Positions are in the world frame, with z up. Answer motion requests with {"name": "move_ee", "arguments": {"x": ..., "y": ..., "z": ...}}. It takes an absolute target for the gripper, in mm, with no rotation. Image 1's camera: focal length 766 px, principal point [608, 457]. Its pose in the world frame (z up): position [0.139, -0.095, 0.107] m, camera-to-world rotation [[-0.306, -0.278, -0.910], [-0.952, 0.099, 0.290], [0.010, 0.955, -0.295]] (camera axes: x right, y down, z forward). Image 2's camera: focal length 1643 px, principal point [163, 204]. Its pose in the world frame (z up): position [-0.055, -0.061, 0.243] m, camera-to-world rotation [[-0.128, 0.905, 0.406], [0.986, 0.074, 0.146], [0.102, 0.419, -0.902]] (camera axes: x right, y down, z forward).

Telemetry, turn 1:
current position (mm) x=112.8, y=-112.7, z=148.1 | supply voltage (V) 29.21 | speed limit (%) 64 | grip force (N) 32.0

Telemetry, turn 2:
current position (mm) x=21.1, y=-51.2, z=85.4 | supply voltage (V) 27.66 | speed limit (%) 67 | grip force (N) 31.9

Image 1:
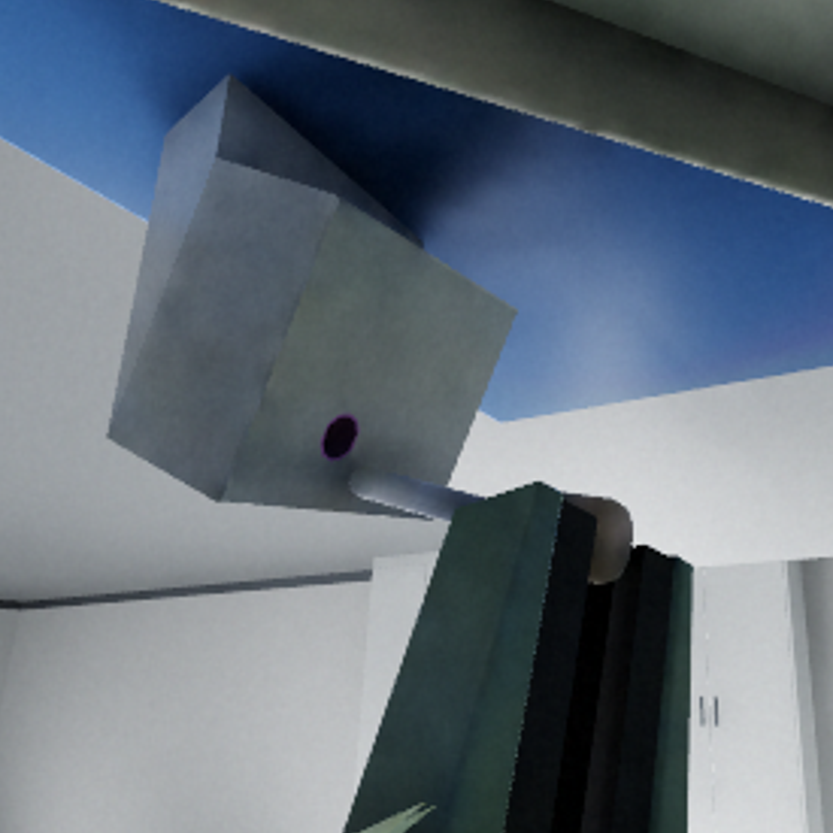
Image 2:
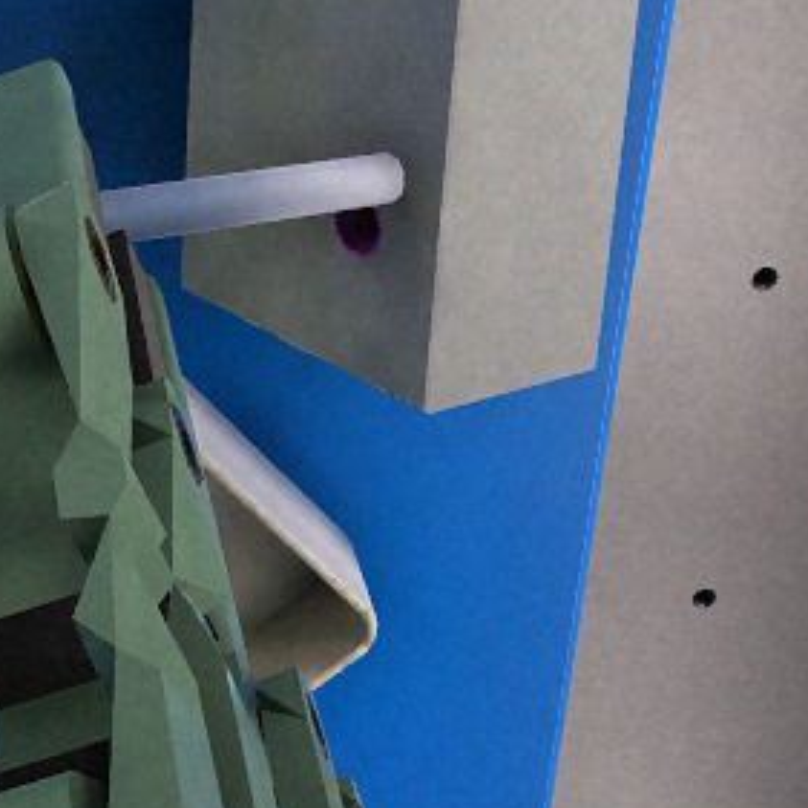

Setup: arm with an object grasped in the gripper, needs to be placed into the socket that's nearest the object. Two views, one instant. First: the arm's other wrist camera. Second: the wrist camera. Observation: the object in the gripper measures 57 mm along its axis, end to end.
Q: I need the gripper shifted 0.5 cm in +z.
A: {"name": "move_ee", "arguments": {"x": 21.1, "y": -51.2, "z": 90.4}}
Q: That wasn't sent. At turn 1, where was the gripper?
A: x=112.8, y=-112.7, z=148.1
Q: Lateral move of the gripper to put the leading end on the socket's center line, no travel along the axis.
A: {"name": "move_ee", "arguments": {"x": 30.1, "y": -53.9, "z": 80.2}}
